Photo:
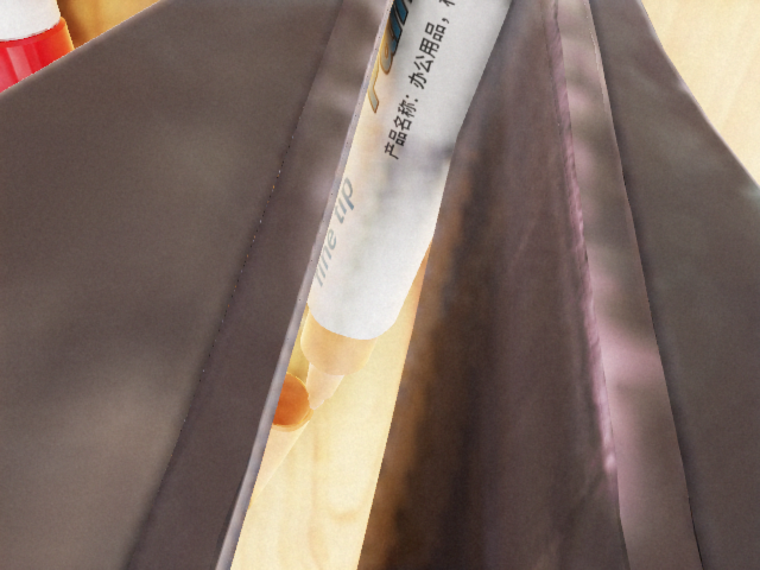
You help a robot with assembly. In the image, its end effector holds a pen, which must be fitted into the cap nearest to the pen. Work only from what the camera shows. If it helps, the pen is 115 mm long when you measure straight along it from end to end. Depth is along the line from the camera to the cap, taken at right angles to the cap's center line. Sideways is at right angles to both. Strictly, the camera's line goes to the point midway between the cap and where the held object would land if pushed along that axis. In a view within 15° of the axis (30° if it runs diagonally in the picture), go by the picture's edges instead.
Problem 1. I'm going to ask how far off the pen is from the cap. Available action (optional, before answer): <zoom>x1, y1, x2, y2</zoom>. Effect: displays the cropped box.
<zoom>170, 220, 430, 480</zoom>
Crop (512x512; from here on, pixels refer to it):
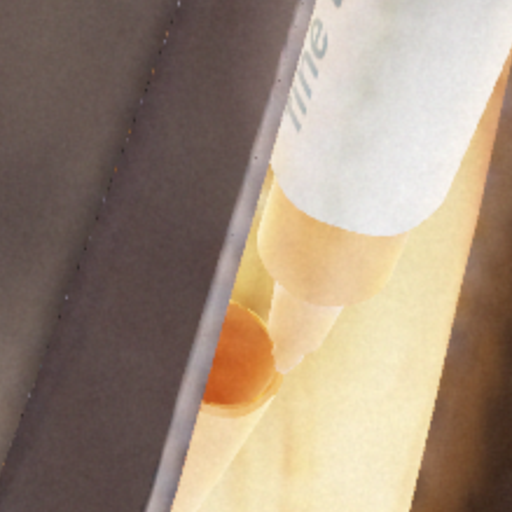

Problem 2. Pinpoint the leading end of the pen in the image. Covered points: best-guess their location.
[282, 368]

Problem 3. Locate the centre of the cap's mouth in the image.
[213, 348]

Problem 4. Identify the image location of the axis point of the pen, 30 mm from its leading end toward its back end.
[379, 106]

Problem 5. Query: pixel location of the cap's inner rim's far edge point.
[239, 307]

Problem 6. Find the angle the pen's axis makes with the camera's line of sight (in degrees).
37 deg

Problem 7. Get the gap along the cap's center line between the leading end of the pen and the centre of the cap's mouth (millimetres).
4.7 mm

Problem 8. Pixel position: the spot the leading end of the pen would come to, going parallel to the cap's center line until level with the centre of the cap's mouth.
[260, 402]

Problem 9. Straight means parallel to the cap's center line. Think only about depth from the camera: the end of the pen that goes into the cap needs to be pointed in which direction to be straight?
Toward the camera

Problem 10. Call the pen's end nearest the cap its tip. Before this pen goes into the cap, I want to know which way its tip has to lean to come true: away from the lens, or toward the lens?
Toward the lens

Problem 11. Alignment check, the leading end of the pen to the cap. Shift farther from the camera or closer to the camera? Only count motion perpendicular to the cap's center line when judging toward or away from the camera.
Farther

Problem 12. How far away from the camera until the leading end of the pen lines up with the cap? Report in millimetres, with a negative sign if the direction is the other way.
2.2

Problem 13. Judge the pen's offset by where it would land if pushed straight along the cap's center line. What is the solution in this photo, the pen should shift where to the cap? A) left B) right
A

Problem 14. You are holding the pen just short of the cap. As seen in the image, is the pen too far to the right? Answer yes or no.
Yes

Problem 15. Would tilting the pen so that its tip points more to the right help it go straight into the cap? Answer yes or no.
no
